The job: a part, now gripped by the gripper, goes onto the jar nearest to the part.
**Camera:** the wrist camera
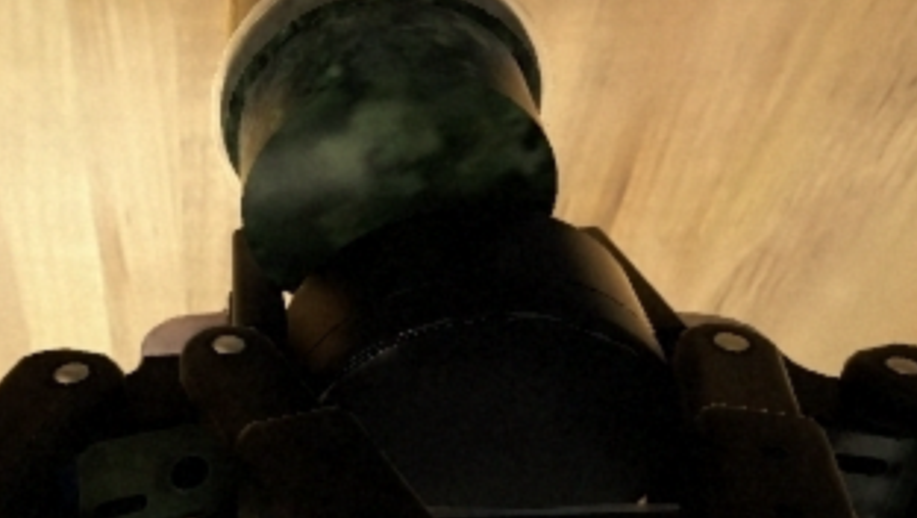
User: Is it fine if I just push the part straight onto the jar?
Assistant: Not yet. Swing the part's rear end 4 degrees further from the camera, pivoting on its leading end. Shift the part 3 mm to the left and 21 mm nearer to the camera. Then push it straight on.
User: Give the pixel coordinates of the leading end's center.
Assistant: (452, 350)
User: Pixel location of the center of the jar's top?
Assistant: (398, 209)
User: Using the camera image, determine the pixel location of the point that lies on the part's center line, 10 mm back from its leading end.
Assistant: (465, 402)
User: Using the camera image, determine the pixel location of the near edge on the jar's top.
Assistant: (368, 78)
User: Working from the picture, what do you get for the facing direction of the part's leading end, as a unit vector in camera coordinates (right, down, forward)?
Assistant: [-0.01, -0.64, 0.77]
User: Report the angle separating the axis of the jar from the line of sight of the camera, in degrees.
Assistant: 41
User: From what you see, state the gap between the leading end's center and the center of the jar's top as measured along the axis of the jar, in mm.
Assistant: 8
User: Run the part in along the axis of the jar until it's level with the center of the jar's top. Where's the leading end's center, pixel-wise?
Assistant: (443, 310)
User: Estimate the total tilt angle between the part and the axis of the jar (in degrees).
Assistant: 5
